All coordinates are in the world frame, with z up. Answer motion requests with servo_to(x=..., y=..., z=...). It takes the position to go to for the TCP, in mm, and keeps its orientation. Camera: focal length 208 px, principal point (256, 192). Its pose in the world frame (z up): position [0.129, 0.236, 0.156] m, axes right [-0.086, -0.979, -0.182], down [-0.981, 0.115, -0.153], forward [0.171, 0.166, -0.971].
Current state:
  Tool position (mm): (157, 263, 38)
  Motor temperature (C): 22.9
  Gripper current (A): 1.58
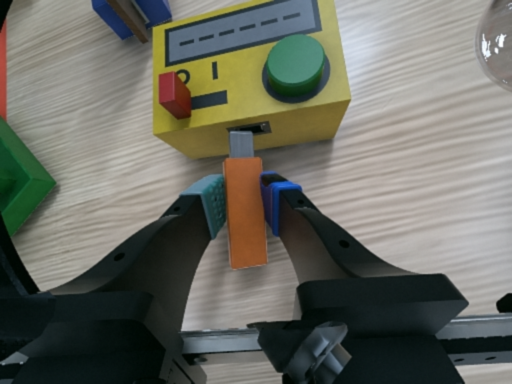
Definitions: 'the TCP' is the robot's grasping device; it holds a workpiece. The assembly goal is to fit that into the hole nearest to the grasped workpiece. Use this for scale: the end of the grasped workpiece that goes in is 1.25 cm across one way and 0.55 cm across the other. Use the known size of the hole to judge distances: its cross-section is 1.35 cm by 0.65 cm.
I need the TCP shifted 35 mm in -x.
servo_to(x=122, y=263, z=38)
